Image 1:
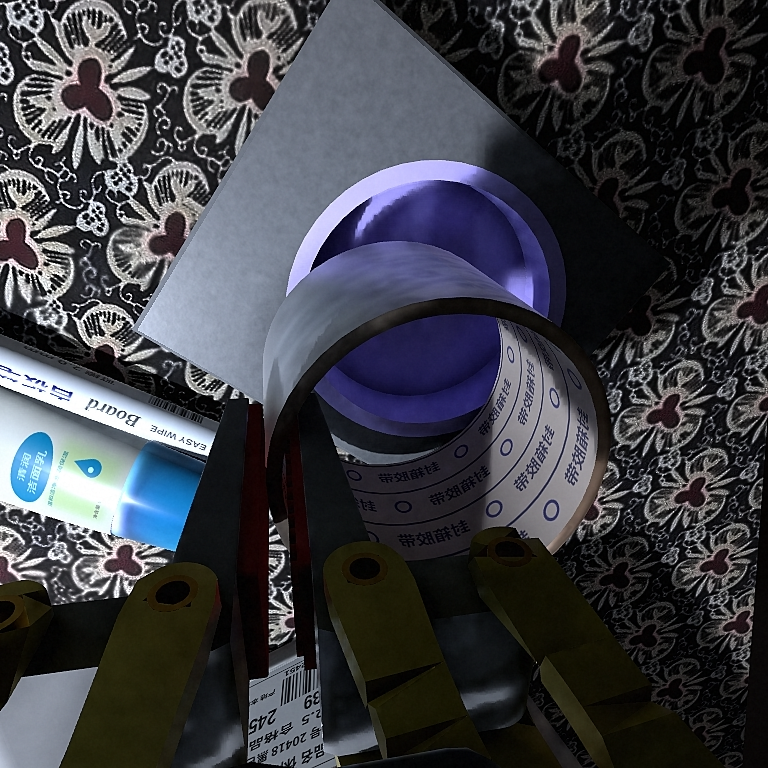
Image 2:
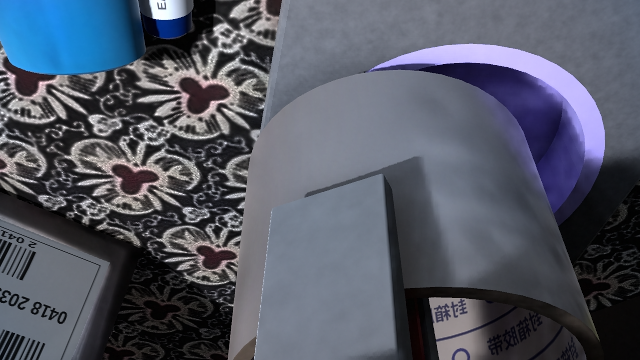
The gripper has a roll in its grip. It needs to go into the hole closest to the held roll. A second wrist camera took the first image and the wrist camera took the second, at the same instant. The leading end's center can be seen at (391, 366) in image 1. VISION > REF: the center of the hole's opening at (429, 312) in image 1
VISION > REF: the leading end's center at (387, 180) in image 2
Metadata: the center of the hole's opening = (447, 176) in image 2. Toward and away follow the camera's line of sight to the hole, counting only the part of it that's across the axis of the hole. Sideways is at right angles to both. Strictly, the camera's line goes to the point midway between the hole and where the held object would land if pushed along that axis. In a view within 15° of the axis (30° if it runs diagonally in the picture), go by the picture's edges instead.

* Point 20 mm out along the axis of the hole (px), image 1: (442, 331)
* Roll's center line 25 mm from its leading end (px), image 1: (408, 401)
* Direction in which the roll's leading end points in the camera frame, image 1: [-0.19, -0.41, 0.89]
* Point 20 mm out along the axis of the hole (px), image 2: (457, 225)
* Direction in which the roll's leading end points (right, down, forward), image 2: [-0.01, -0.74, 0.68]
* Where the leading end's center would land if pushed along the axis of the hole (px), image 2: (385, 161)
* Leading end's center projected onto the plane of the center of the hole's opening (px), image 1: (387, 356)
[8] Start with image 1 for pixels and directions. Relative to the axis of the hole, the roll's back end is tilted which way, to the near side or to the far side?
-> Far side
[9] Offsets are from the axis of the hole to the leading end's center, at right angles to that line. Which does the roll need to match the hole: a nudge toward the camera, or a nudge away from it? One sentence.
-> It needs a nudge toward the camera.
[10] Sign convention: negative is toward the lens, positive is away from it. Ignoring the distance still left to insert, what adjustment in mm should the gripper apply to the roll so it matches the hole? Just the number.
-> -7.4
